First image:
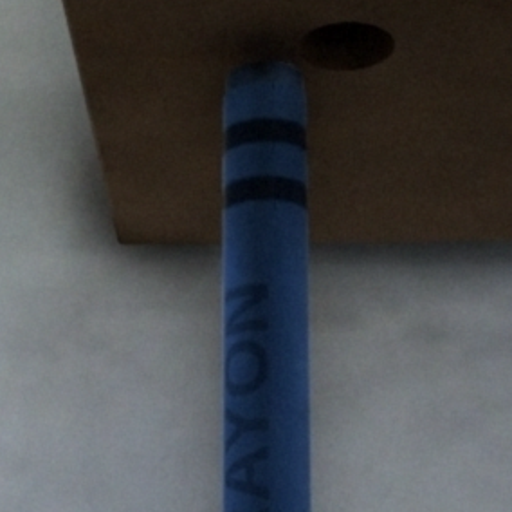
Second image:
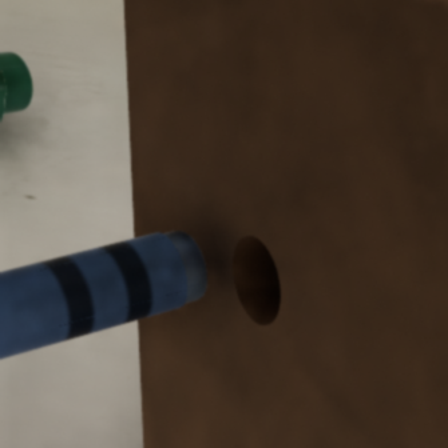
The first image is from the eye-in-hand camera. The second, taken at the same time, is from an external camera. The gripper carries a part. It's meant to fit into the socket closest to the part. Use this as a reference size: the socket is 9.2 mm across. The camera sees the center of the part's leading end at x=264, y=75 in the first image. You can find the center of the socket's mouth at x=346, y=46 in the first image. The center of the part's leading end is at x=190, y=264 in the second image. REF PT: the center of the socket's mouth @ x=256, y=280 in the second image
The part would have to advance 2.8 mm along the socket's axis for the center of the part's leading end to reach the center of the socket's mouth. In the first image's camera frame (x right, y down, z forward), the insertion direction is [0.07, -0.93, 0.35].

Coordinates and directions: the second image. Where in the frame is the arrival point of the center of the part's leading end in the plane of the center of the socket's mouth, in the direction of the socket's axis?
x=217, y=258
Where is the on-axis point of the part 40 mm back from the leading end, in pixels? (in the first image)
x=266, y=480
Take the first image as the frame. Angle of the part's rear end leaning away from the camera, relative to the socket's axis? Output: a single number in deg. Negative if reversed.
4
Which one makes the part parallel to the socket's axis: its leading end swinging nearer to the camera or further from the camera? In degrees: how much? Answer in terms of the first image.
further, 4°
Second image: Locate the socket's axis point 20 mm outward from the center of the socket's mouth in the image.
x=54, y=323
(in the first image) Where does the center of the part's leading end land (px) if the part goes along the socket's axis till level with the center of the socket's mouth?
x=264, y=49
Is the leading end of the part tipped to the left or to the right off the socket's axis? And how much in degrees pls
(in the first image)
left, 1°
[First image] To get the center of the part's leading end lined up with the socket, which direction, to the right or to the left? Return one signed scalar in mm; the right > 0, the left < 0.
7.7
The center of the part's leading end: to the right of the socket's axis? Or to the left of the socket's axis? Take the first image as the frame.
left
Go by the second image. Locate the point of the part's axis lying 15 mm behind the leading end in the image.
x=42, y=304
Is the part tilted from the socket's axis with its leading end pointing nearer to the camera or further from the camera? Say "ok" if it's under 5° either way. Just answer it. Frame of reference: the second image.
ok
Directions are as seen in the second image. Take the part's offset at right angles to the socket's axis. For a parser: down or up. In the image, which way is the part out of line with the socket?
up
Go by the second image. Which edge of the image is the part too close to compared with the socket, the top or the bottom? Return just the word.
top
